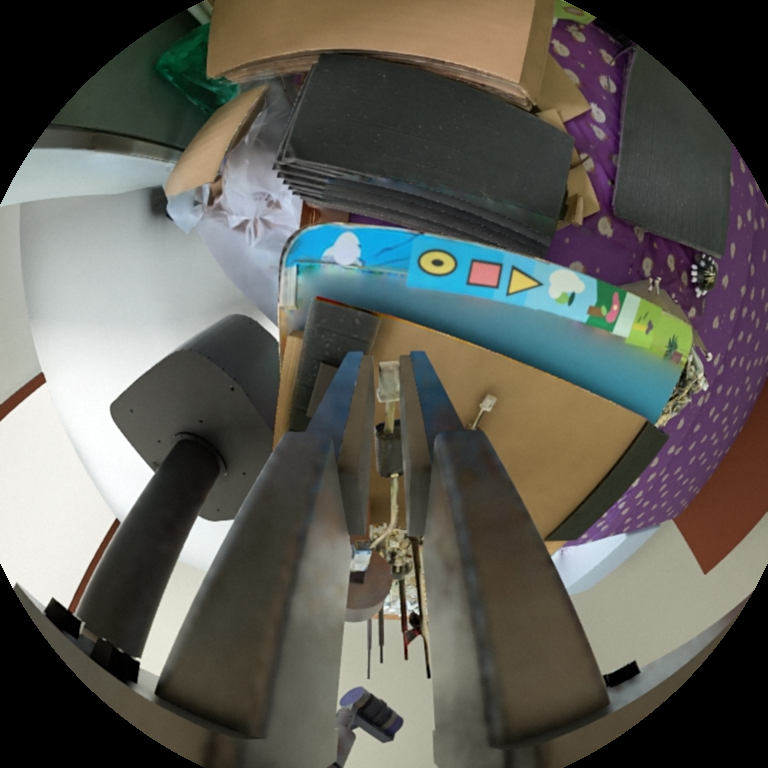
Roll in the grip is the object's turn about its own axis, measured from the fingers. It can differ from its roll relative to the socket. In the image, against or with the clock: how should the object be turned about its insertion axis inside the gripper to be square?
with the clock
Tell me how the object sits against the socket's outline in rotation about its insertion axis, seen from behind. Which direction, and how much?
Counterclockwise, 16 degrees
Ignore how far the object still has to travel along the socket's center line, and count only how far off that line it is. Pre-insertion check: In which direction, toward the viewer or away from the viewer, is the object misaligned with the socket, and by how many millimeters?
Toward the viewer, 3.4 mm
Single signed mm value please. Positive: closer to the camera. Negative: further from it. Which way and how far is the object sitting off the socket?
3.4
